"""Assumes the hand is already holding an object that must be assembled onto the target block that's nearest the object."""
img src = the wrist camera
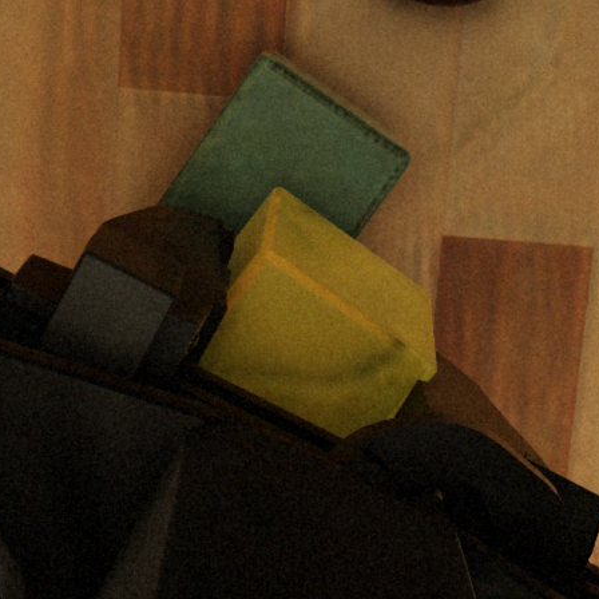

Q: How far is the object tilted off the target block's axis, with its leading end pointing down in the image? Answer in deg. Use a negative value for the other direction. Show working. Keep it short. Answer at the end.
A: Leading end at x=297, y=310
20 mm back along its center line: x=291, y=366
If it were straight, that would be at x=295, y=347
The difference has a component of 19.4 px down in the image
At about 7.09 px/mm, that's 19.4 / 7.09 = 2.7 mm
Its rear end leans asin(2.7 / 20) = 8° that way, so its leading end points up in the image
Final answer: -8
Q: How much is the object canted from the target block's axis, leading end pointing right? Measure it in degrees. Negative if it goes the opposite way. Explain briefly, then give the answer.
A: Leading end at x=297, y=310
20 mm back along its center line: x=291, y=366
If it were straight, that would be at x=295, y=347
The difference has a component of 4.6 px left
At about 7.35 px/mm, that's 4.6 / 7.35 = 0.6 mm
Its rear end leans asin(0.6 / 20) = 2° that way, so its leading end points right
Final answer: 2
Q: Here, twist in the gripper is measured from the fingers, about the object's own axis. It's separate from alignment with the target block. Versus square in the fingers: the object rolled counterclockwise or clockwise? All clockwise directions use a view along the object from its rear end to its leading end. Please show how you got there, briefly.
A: Across its leading end, its midline runs from x=220, y=256 to x=373, y=363
Square in the fingers, that would run from x=212, y=266 to x=380, y=353
So it's rolled about 8° clockwise
Final answer: clockwise
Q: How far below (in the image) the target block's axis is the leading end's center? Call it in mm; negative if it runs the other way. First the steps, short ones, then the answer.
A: Leading end at x=297, y=310, target block at x=229, y=262
Gap along the axis ≈ 11.6 mm
Pushed straight on, it lands at x=298, y=292
Its miss has a component of 30.0 px down in the image
Scale that way ≈ 6.08 px/mm
Offset = 30.0 / 6.08 = 4.9 mm
Final answer: 4.9
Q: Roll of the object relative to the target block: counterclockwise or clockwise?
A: clockwise
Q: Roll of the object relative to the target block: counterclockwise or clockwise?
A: clockwise
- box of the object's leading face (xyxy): [164, 182, 431, 431]
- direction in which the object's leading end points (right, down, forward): [0.00, -0.29, 0.96]
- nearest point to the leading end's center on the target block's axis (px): x=223, y=279
